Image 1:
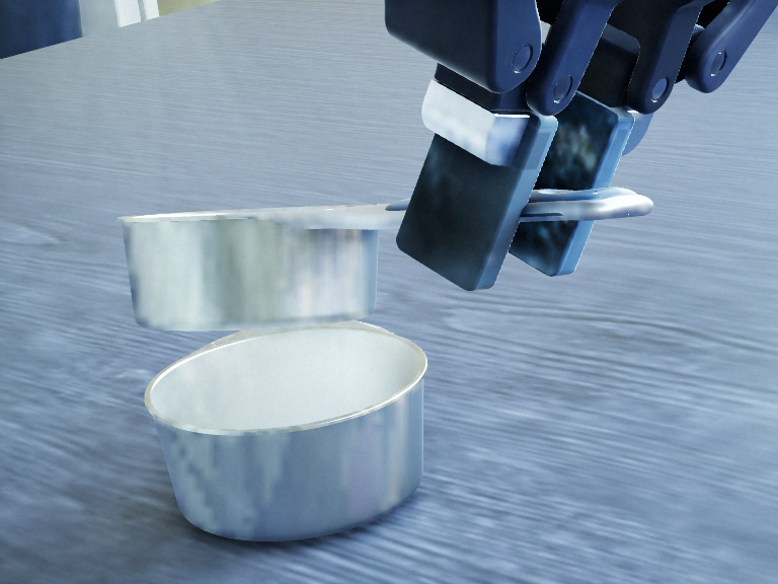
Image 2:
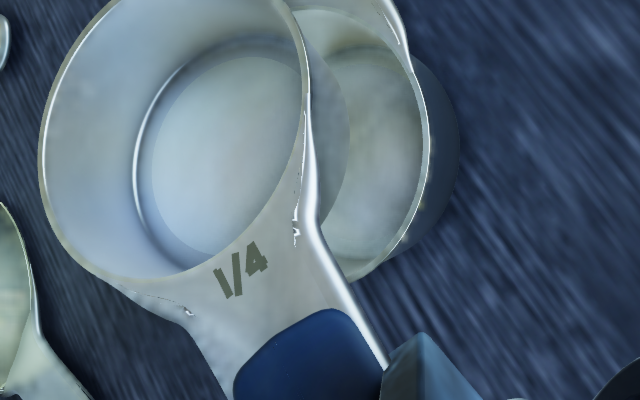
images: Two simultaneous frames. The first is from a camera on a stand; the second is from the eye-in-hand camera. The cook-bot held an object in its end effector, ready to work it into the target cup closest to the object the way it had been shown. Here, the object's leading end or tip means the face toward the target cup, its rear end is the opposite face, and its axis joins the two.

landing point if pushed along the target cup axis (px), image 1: (264, 381)
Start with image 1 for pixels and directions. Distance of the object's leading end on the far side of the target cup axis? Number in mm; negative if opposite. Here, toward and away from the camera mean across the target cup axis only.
-2.1
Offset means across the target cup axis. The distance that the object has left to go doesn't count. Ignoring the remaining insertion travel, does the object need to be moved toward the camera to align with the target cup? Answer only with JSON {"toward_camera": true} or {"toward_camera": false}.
{"toward_camera": false}
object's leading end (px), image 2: (234, 154)
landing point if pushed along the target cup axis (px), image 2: (277, 156)
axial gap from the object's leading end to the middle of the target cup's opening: 15.0 mm
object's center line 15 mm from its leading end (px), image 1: (252, 254)
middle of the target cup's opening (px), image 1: (285, 375)
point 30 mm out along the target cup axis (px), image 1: (269, 252)
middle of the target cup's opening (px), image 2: (295, 149)
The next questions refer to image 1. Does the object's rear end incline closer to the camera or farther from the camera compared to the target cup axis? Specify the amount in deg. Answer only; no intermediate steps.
14° farther
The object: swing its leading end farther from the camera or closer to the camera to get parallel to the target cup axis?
farther
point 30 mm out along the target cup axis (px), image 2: (203, 143)
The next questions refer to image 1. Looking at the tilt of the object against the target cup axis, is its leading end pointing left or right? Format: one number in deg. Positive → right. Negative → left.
-5
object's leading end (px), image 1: (256, 320)
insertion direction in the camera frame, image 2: [0.54, -0.03, 0.84]
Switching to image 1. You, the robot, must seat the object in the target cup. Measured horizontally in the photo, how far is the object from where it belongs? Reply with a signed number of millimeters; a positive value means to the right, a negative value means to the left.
-5.0 mm
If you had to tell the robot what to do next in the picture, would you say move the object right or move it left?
I'd say move it right.
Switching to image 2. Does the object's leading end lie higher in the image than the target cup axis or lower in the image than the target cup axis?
lower
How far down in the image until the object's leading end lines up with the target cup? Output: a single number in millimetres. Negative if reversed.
-1.9
